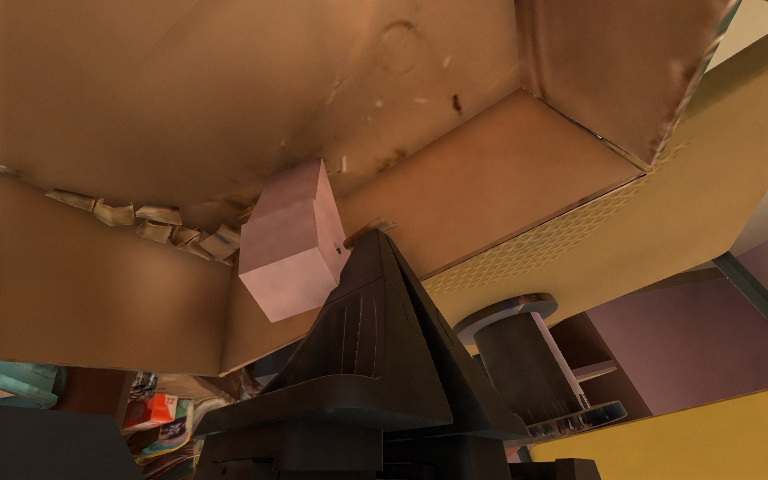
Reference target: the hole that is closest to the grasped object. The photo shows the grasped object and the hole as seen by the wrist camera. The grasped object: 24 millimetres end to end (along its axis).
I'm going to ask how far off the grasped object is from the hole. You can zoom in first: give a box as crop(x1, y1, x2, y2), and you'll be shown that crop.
crop(300, 170, 400, 270)
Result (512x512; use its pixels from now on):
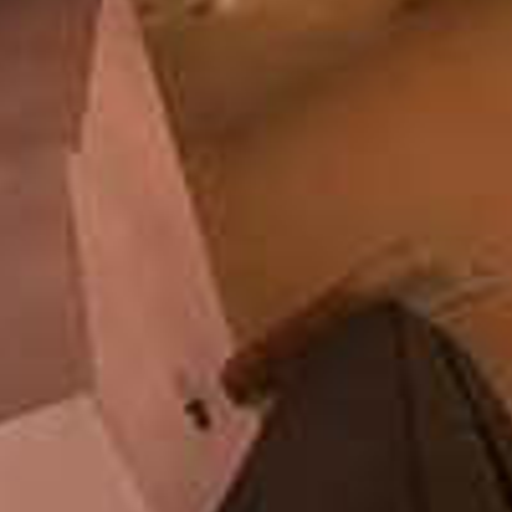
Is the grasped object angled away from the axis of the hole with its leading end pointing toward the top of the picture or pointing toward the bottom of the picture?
down
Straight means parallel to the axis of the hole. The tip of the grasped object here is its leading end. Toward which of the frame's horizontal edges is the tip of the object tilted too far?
Toward the bottom edge
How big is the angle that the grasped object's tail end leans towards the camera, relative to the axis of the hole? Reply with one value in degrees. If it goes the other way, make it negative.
8
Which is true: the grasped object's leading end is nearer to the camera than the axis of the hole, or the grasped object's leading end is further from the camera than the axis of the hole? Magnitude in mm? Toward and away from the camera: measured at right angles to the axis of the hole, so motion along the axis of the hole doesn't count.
further, 7 mm
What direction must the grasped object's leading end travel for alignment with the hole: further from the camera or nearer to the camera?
nearer
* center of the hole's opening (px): [189, 397]
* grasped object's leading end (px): [228, 388]
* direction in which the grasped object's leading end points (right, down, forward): [-0.87, 0.43, 0.23]
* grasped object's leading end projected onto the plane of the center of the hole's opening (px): [211, 394]
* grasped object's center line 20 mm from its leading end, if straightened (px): [456, 305]
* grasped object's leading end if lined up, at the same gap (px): [207, 391]
